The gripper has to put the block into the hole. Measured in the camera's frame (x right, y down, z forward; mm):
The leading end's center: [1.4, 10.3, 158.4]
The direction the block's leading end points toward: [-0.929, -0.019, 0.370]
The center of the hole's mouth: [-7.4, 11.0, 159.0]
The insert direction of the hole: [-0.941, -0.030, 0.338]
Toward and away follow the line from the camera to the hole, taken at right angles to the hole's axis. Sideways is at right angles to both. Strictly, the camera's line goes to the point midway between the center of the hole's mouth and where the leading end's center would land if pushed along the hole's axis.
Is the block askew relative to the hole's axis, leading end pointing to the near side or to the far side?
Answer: Far side
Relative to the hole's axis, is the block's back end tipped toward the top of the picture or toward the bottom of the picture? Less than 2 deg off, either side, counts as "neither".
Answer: neither
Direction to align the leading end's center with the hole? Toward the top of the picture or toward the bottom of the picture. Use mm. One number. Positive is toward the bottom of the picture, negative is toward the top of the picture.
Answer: 1
